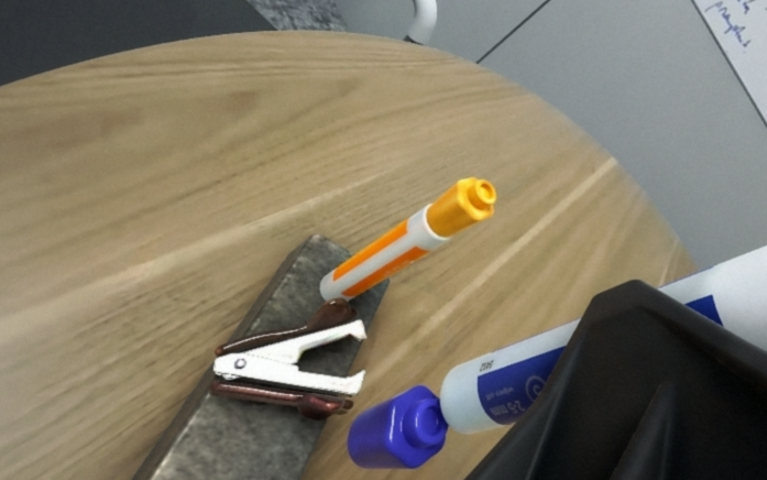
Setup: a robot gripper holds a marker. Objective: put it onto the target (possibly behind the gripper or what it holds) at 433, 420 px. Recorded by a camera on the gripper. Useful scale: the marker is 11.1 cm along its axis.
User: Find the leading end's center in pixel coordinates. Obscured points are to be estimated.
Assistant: (467, 397)
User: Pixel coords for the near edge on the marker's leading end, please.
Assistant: (439, 405)
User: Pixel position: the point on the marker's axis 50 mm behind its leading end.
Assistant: (607, 353)
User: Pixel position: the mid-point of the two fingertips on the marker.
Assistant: (645, 317)
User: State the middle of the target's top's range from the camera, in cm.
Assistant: 13.3 cm
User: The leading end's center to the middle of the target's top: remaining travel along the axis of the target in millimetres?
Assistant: 3.6 mm
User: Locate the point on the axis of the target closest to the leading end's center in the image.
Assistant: (442, 417)
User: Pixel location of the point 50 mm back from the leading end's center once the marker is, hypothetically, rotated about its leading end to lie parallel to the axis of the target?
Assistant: (615, 351)
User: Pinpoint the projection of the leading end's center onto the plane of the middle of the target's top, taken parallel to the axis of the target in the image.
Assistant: (458, 400)
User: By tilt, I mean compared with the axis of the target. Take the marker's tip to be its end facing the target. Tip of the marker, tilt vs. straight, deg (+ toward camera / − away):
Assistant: -4°
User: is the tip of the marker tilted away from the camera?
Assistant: yes
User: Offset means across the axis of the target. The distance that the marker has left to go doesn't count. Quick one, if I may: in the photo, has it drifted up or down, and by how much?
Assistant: Up, 3.0 mm
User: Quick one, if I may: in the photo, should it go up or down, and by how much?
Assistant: Down, 3.0 mm
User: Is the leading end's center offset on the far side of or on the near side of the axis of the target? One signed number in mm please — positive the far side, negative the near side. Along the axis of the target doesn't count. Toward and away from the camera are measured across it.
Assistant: 9.0
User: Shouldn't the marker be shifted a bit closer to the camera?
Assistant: Yes
